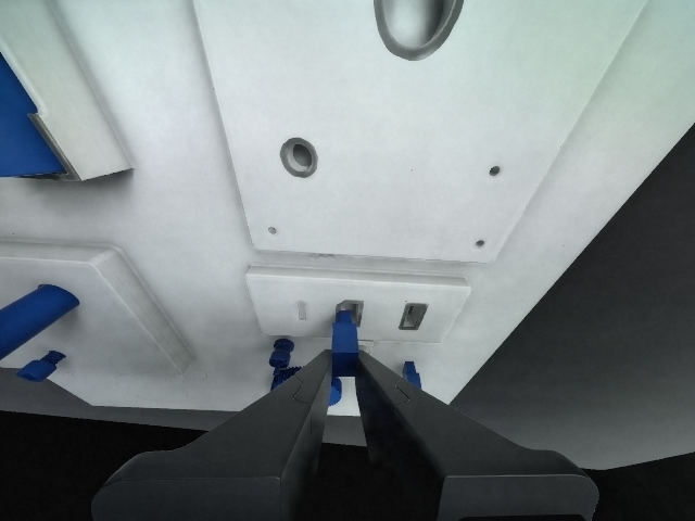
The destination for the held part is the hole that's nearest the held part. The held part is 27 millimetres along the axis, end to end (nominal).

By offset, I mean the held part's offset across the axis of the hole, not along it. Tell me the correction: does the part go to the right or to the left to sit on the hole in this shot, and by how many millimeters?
To the right, 3.4 millimeters

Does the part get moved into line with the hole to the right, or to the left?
right

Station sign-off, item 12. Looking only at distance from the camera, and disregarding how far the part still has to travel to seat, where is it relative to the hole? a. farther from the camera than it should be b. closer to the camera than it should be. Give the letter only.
a

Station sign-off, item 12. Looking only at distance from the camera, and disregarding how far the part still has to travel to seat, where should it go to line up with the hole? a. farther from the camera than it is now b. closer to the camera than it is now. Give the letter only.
b

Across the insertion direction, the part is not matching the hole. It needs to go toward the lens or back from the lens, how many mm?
Toward the lens, 3.8 mm.

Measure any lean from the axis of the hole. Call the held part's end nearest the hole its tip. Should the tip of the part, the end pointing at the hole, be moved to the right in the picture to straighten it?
Yes
